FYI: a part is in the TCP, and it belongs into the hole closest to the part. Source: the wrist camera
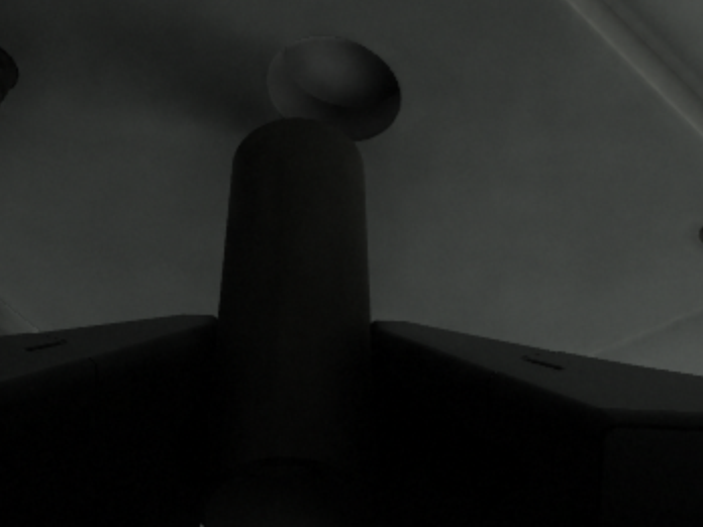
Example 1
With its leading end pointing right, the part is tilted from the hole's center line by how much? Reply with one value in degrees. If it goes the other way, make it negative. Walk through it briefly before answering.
Leading end at [298, 168]
30 mm back along its center line: [293, 356]
If it were straight, that would be at [233, 363]
The difference has a component of 54.6 px right
At about 9.77 px/mm, that's 54.6 / 9.77 = 5.6 mm
Its tail end leans asin(5.6 / 30) = 11° that way, so its leading end points left
=> -11
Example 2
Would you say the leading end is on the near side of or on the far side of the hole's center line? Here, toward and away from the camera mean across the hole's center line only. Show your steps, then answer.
Leading end at [298, 168], hole at [333, 91]
Gap along the axis ≈ 12.1 mm
Pushed straight in, it lands at [319, 104]
Its miss has a component of 17.0 px to the far side
Scale that way ≈ 5.8 px/mm
Offset = 17.0 / 5.8 = 2.9 mm
=> Far side
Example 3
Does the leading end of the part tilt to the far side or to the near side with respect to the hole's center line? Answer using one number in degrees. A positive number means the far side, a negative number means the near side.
7
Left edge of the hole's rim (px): [269, 70]
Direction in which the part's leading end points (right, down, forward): [0.06, -0.51, 0.86]
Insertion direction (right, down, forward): [0.26, -0.55, 0.79]
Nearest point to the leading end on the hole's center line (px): [312, 154]
